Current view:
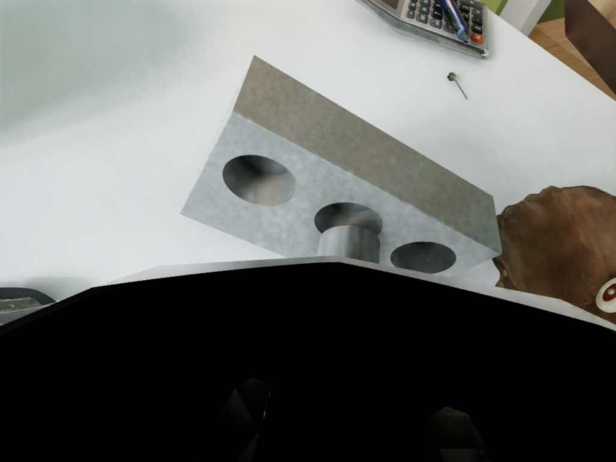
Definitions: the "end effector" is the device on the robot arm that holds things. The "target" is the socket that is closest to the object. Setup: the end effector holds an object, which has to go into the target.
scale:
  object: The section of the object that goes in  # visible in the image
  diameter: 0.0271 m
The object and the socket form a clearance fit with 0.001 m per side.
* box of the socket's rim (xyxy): [314, 202, 382, 242]

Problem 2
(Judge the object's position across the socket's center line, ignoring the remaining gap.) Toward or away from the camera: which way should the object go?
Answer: Toward the camera

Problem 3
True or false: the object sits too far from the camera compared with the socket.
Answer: True
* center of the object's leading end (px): (350, 241)

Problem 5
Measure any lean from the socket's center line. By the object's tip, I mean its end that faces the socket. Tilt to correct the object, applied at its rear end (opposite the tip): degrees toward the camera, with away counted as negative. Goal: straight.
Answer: 2°

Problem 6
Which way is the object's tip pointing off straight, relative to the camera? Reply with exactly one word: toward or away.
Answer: toward
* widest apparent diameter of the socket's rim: 69 px
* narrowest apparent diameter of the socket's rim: 40 px
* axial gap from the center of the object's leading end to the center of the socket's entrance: 2 mm
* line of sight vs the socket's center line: 54 degrees
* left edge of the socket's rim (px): (314, 220)
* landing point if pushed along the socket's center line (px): (350, 238)
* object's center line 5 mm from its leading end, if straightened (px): (349, 251)
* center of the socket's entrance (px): (348, 224)
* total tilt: 2 degrees
